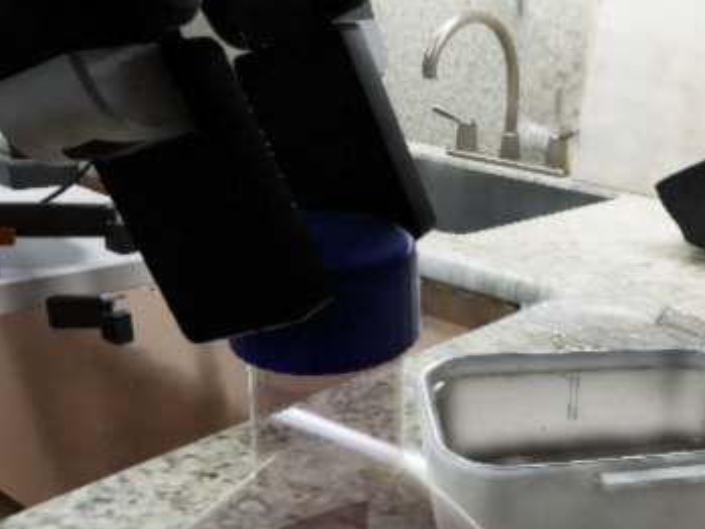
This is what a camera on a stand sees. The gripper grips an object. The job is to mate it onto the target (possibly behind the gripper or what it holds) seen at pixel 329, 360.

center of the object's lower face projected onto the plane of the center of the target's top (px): [329, 360]
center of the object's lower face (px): [328, 330]

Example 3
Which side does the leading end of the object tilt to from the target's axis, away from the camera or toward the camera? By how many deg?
away, 6 degrees

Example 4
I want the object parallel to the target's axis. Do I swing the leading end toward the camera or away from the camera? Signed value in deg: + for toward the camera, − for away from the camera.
6
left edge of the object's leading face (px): [227, 335]
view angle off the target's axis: 67 degrees
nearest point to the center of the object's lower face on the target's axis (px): [328, 329]

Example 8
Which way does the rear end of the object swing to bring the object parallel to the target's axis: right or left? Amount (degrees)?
right, 2 degrees
